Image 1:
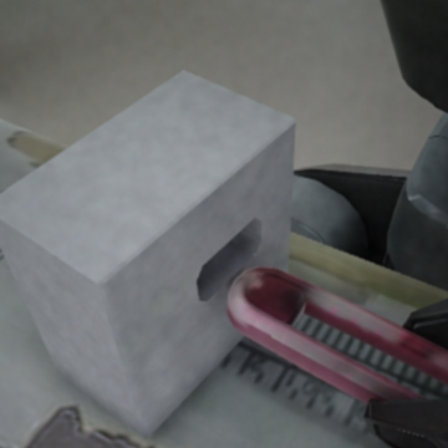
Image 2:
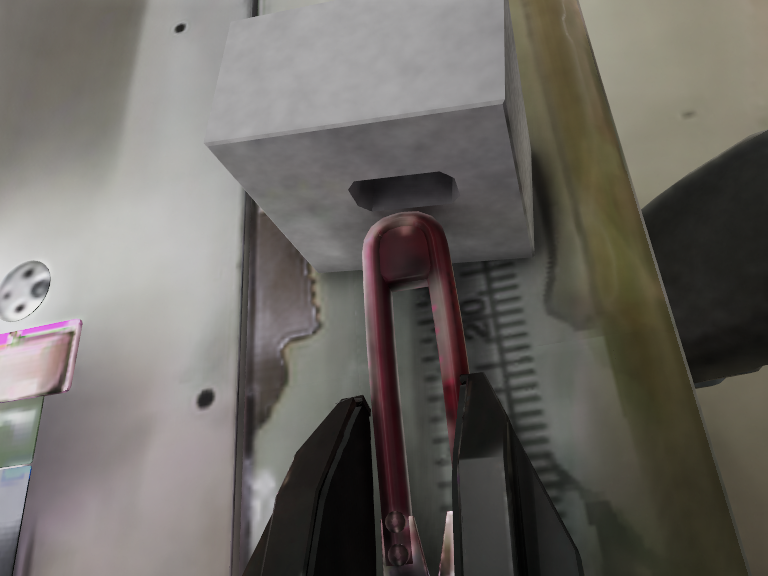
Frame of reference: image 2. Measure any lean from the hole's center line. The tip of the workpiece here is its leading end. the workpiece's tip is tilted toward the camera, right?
yes
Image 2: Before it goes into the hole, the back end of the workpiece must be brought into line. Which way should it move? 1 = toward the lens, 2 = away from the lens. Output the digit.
1
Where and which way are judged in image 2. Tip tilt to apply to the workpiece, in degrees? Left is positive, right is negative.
-9°
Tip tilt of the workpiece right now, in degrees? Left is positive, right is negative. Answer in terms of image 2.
+9°
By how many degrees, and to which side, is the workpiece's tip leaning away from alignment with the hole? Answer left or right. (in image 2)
9 degrees, left
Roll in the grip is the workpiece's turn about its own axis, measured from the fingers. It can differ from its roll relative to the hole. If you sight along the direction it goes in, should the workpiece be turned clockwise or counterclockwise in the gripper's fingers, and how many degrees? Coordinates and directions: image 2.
Counterclockwise, 6 degrees
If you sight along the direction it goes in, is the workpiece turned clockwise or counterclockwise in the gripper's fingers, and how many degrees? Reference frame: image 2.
Clockwise, 6 degrees
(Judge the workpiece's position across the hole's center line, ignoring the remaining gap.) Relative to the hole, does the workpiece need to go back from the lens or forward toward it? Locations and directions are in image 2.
Forward toward the lens, 6 mm.
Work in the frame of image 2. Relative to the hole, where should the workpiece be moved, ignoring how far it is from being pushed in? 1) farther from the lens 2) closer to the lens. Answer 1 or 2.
2
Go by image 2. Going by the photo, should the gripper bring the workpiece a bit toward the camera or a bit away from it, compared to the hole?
A bit toward the camera, 6 mm.
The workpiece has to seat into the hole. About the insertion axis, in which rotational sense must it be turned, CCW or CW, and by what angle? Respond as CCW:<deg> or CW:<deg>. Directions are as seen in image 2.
CCW:5
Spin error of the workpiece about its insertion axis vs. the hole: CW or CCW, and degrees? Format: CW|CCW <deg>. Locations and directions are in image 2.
CW 5
